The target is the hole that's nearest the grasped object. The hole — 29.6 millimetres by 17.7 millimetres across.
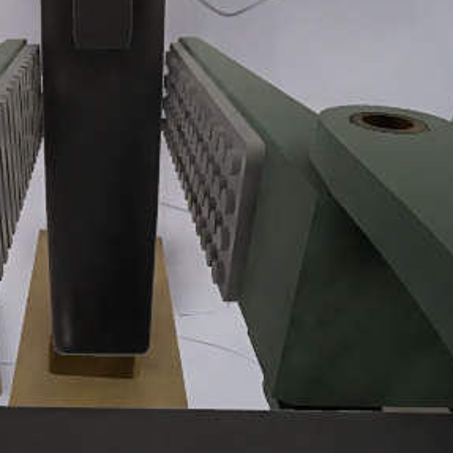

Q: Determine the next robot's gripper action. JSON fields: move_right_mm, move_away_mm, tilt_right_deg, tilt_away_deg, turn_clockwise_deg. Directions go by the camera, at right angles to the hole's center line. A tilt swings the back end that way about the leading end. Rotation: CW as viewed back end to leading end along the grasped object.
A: {"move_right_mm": -1.9, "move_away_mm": 1.5, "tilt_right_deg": 4, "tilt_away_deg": -7, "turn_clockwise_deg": 0}
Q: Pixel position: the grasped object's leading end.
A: (101, 338)
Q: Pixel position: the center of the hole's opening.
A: (93, 353)
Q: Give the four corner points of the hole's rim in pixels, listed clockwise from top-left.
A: (50, 330), (138, 335), (141, 379), (45, 374)
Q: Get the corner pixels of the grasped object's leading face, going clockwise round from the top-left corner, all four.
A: (57, 320), (144, 320), (149, 357), (53, 357)
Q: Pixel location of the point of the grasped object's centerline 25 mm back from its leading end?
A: (101, 270)
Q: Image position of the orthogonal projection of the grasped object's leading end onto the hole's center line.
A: (95, 333)
